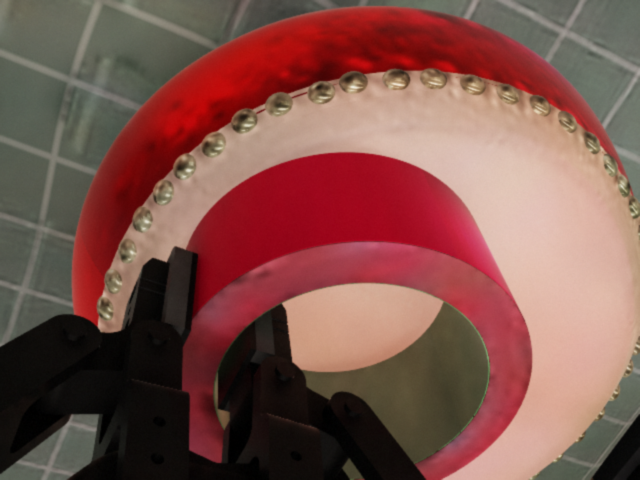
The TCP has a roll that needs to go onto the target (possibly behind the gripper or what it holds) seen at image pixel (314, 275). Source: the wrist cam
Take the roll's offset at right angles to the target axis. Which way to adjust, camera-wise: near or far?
Near.

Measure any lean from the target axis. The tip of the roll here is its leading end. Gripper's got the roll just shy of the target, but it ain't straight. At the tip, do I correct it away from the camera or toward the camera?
Away

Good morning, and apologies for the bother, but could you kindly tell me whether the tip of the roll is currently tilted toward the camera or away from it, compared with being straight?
Toward

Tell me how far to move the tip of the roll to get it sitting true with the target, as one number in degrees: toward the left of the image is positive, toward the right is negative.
4.1°

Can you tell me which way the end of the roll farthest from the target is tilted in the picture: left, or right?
Left

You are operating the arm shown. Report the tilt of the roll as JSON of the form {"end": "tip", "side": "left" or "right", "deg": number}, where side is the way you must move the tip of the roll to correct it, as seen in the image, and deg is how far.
{"end": "tip", "side": "left", "deg": 4.1}

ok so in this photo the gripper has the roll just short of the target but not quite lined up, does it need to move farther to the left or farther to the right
farther to the left

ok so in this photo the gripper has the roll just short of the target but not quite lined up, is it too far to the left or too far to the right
too far to the right
